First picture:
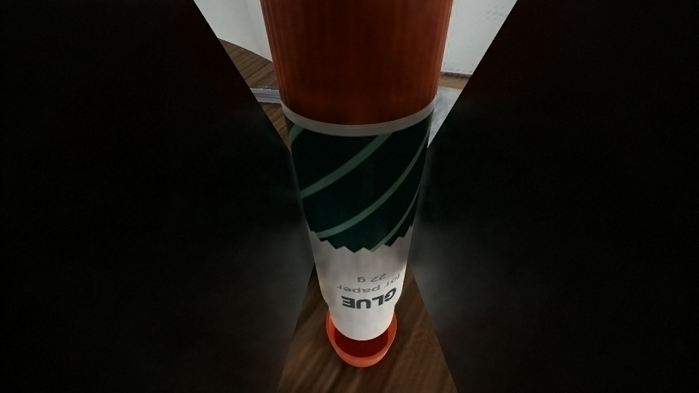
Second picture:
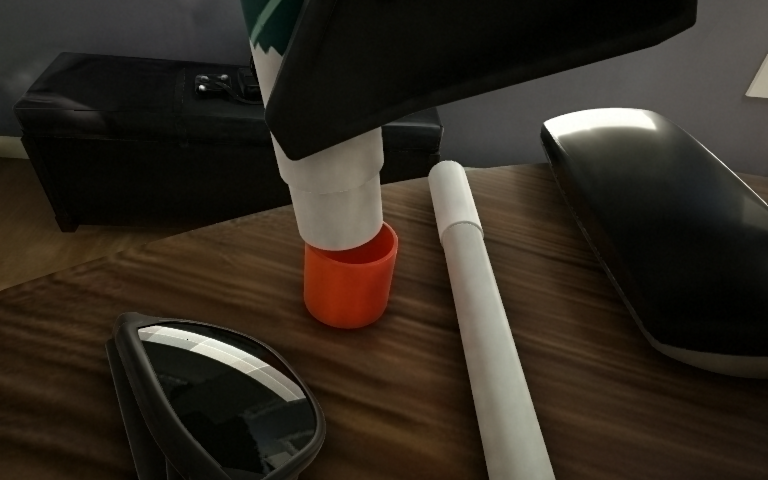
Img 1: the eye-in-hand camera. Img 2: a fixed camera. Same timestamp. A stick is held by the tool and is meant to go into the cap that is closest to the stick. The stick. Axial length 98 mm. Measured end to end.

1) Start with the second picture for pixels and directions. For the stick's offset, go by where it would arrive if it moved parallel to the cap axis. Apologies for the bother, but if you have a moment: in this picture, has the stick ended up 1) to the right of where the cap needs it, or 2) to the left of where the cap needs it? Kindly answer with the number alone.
2
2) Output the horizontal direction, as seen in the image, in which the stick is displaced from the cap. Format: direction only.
left
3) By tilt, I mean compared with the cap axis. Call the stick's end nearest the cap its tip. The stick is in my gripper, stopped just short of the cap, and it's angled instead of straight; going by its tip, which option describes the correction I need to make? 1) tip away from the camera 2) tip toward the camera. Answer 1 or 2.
2
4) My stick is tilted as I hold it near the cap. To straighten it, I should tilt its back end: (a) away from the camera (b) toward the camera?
a
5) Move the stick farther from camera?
Yes
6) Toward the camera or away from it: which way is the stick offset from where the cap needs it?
Toward
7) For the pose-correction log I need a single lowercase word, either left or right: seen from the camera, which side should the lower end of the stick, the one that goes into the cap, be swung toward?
left
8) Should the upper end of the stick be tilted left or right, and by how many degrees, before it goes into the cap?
Right, 10.7 degrees
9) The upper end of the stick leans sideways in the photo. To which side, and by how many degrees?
Left, 10.7°
